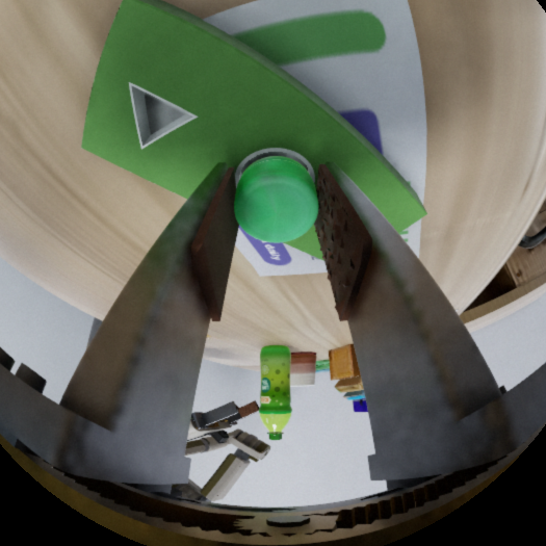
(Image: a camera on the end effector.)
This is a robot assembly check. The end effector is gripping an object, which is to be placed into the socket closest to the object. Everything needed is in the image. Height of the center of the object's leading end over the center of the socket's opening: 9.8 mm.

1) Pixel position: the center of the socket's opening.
[274, 181]
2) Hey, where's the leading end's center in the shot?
[275, 190]
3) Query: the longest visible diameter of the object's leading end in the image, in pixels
75 px
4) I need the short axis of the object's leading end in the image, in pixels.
64 px
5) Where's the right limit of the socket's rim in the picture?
[310, 181]
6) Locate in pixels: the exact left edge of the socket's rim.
[239, 183]
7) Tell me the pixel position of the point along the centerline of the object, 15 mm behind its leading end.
[276, 213]
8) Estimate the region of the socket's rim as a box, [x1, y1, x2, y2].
[239, 151, 310, 206]
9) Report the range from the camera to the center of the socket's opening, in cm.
10.4 cm
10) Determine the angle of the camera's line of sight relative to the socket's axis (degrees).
40°
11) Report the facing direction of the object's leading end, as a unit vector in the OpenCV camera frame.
[0.02, -0.62, 0.79]
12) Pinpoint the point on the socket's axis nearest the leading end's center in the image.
[275, 197]
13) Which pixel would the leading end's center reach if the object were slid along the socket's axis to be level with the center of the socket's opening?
[275, 174]
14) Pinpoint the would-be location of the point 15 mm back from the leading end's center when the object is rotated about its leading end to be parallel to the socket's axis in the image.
[276, 219]
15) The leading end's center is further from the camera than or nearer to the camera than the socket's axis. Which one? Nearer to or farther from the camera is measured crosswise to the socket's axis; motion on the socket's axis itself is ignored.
Nearer
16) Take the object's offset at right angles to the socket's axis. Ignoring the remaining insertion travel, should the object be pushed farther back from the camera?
Yes.
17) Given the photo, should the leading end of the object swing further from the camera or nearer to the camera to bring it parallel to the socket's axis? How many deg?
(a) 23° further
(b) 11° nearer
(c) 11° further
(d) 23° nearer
b
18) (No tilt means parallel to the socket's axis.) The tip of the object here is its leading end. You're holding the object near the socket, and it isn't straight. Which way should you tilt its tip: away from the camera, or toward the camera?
toward
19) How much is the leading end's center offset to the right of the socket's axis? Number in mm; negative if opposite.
0.3
